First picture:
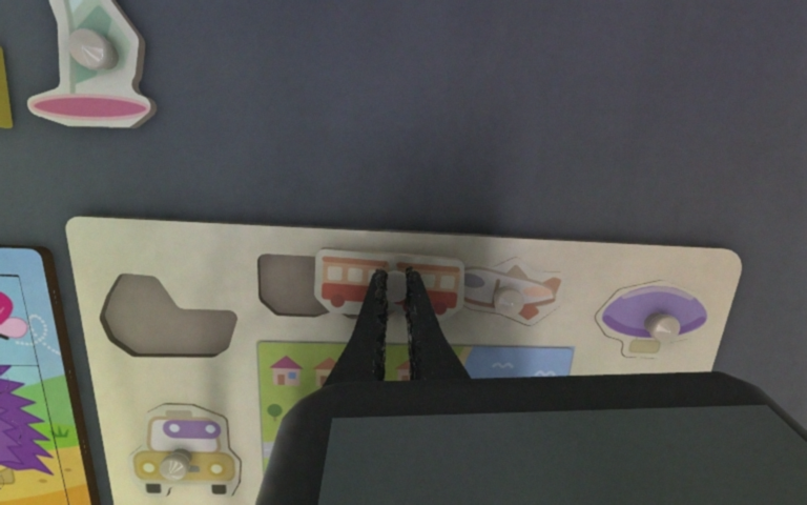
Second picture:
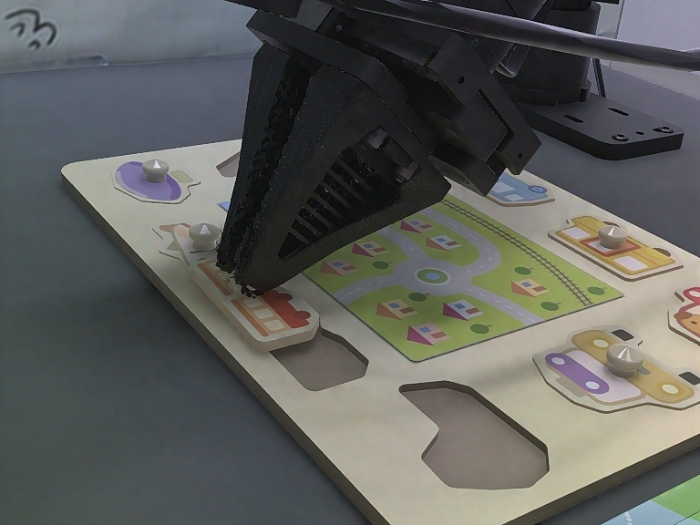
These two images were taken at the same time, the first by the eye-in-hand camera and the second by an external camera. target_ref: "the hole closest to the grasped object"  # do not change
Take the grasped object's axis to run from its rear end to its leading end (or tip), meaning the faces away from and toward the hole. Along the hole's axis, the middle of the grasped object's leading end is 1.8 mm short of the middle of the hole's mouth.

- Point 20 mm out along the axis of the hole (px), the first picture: (324, 306)
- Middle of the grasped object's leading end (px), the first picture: (391, 283)
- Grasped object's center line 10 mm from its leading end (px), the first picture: (391, 291)
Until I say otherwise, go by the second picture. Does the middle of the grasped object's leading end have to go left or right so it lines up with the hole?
Right
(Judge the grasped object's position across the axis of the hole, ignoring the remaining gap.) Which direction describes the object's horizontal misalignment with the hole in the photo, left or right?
Left
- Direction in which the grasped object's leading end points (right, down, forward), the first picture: [-0.05, -0.22, 0.97]
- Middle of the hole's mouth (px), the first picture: (332, 288)
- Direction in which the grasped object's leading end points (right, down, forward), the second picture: [-0.07, 0.88, 0.46]
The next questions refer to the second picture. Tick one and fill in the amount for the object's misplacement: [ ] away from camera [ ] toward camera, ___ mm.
Away from camera, 19 mm
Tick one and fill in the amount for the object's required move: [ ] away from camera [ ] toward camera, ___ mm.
Toward camera, 19 mm
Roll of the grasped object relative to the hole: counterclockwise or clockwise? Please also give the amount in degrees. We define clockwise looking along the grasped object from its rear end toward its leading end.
Clockwise, 1°
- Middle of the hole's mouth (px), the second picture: (297, 335)
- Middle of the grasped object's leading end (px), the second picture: (253, 301)
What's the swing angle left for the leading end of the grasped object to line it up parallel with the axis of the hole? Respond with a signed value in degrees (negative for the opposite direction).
1
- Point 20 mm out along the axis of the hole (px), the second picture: (300, 284)
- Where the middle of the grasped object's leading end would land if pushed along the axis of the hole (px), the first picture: (391, 282)
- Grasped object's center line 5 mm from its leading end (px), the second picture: (254, 289)
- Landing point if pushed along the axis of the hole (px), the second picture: (253, 305)
